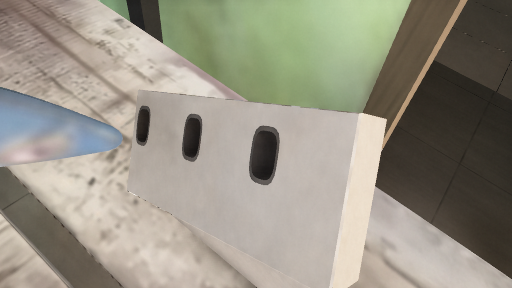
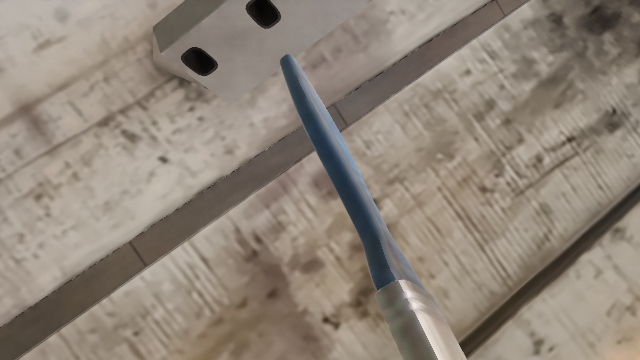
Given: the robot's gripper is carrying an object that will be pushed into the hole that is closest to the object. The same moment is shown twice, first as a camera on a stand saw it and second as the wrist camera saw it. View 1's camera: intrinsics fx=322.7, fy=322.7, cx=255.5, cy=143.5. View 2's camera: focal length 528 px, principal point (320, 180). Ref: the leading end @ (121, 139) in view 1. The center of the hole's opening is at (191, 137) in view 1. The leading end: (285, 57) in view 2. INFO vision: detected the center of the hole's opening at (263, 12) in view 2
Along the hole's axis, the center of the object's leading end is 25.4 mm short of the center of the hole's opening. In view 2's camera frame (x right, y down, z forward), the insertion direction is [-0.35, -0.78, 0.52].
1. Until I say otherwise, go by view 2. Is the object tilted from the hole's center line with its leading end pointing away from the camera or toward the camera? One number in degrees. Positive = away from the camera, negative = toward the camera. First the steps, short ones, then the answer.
If it were straight, the object would be seen about 45° from end-on
It's seen about 42° from end-on
Its back end leans 45 - 42 = 3° toward the camera, so its leading end points away from the camera
Answer: +3

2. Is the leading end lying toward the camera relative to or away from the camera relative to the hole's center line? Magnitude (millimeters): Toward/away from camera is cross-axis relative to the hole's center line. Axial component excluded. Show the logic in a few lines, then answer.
View 2: leading end at (285, 57), hole at (263, 12)
View 1: leading end at (121, 139), hole at (191, 137)
Let g be the gap along the axis, d the offset away from view 2's camera, and s the offset to the right in view 2
s ≈ 0.2 mm
In view 2 it looks 17.6 mm out along the axis: 0.65 g + 0.76 d = 17.6
In view 1 it looks 1.6 mm across the axis (down is positive): 0.94 d + 0.35 s = 1.6
Solving: g = 25.2 mm, d = 1.6 mm
Answer: away, 1.6 mm
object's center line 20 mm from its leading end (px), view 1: (44, 131)
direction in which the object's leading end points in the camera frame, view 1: [0.63, 0.08, 0.77]
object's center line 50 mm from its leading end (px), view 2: (333, 152)
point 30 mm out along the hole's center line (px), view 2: (287, 62)
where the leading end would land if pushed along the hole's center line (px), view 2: (265, 15)
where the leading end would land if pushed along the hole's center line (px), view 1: (190, 142)
